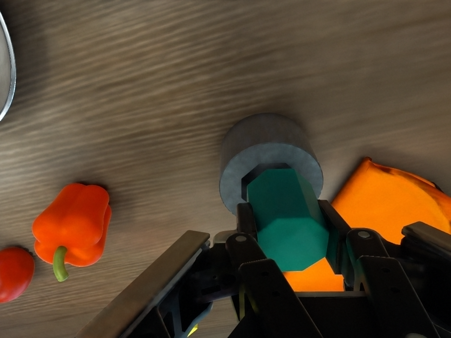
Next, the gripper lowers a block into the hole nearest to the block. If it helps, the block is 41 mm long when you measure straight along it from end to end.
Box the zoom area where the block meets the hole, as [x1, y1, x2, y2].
[210, 100, 380, 270]
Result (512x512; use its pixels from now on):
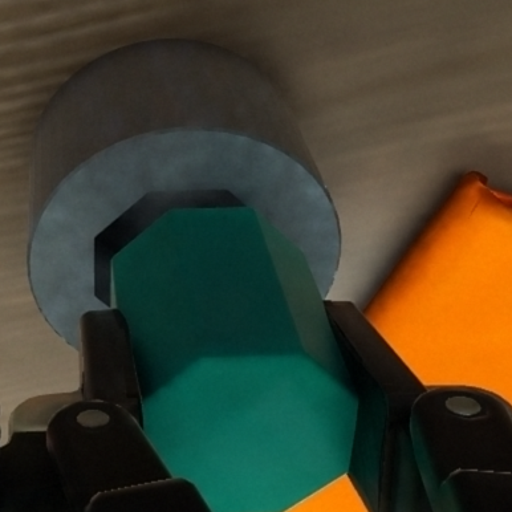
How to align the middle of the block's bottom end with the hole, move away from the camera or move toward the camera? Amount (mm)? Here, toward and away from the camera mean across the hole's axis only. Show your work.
Leading end at (204, 285), hole at (183, 265)
Gap along the axis ≈ 13.7 mm
Pushed straight in, it lands at (195, 244)
Its miss has a component of 18.3 px toward the camera
Scale that way ≈ 3.82 px/mm
Offset = 18.3 / 3.82 = 4.8 mm
Answer: Away, 4.8 mm
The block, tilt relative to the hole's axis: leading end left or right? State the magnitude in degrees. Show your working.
Leading end at (204, 285)
30 mm back along its center line: (231, 395)
If it were straight, that would be at (229, 397)
The difference has a component of 1.9 px right
At about 6.04 px/mm, that's 1.9 / 6.04 = 0.3 mm
Its rear end leans asin(0.3 / 30) = 1° that way, so its leading end points left
Answer: Left, 1°
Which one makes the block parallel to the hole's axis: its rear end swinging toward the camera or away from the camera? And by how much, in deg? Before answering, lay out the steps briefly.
Leading end at (204, 285)
30 mm back along its center line: (231, 395)
If it were straight, that would be at (229, 397)
The difference has a component of 2.1 px toward the camera
At about 4.24 px/mm, that's 2.1 / 4.24 = 0.5 mm
Its rear end leans asin(0.5 / 30) = 1° that way, so its leading end points away from the camera
Answer: Away, 1°
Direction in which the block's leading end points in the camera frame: [-0.01, -0.54, 0.84]
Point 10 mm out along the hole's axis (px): (189, 295)
